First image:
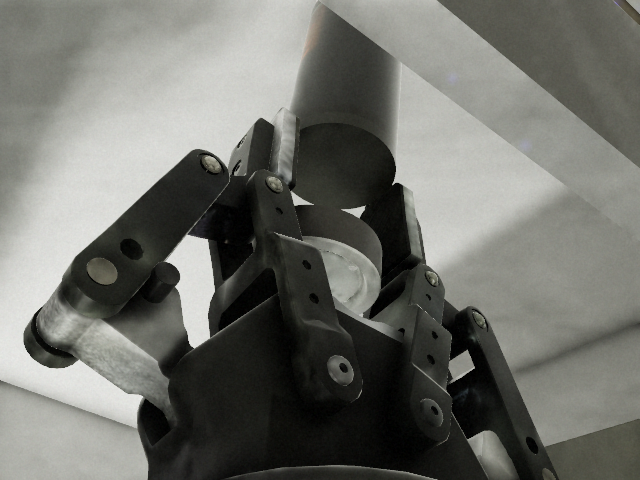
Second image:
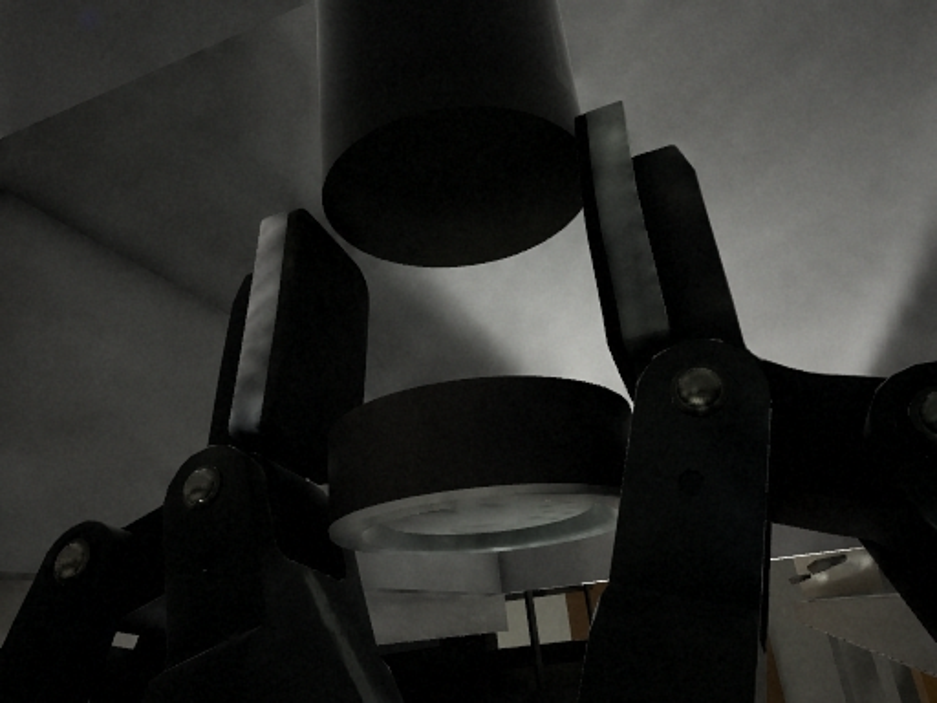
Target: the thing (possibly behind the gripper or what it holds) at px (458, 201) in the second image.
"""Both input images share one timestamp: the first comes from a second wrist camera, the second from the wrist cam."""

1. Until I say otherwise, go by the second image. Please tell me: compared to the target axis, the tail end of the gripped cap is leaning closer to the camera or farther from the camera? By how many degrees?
2° closer
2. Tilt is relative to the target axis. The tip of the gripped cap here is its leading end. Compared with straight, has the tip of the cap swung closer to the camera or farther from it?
farther
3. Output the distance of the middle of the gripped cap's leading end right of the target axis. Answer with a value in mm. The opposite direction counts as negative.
-1
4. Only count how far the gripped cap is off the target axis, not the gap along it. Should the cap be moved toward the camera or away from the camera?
toward the camera
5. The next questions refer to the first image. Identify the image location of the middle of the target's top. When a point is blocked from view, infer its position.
x=336, y=169
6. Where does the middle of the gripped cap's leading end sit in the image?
x=316, y=251
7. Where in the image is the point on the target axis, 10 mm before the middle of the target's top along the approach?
x=333, y=190
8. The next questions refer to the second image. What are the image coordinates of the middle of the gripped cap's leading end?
x=480, y=432
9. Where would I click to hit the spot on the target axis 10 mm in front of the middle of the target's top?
x=465, y=259
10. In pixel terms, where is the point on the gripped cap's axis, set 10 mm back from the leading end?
x=487, y=506
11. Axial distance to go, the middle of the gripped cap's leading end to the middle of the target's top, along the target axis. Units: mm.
35 mm
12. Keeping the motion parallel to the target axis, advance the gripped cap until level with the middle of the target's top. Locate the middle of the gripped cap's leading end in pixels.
x=455, y=213
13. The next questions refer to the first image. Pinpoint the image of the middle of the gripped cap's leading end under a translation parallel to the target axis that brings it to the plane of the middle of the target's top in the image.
x=327, y=171
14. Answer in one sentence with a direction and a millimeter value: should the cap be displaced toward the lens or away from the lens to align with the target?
It should be displaced 2 mm toward the lens.
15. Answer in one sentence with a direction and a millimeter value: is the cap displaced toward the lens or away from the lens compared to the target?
It is displaced 2 mm away from the lens.
